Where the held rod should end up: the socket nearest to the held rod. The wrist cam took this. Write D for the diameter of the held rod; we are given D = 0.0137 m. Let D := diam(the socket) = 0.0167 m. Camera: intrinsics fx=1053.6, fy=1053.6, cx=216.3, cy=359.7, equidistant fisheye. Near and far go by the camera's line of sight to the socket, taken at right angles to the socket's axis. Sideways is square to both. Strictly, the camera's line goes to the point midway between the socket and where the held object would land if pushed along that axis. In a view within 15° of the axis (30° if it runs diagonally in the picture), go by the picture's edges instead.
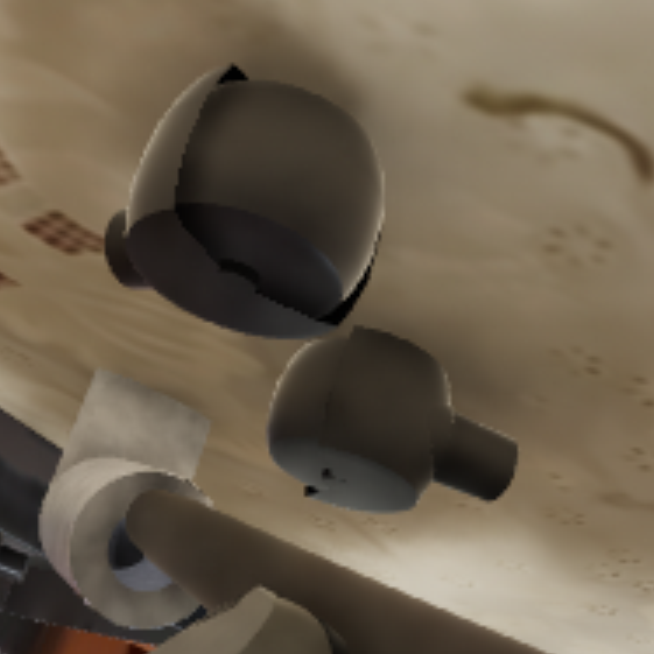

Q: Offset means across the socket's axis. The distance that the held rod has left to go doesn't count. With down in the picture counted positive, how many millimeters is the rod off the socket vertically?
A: -6 mm
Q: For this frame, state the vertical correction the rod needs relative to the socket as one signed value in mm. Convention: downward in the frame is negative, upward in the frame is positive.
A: -6 mm
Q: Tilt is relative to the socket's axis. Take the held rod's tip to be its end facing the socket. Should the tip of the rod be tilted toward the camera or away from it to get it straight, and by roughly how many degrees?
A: Toward the camera, 3°
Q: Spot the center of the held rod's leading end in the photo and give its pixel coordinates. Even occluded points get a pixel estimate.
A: [156, 520]
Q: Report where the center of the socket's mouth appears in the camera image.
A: [148, 550]
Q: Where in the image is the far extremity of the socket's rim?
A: [183, 569]
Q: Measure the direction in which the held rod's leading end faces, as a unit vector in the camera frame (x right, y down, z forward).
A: [-0.24, 0.03, 0.97]
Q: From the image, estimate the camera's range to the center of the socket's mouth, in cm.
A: 21.2 cm
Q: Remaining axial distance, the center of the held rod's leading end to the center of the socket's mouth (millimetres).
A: Unclear at this size: probably 0 to 11 mm. A closer look would help.
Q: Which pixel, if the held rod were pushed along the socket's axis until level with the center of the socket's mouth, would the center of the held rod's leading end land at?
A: [153, 519]
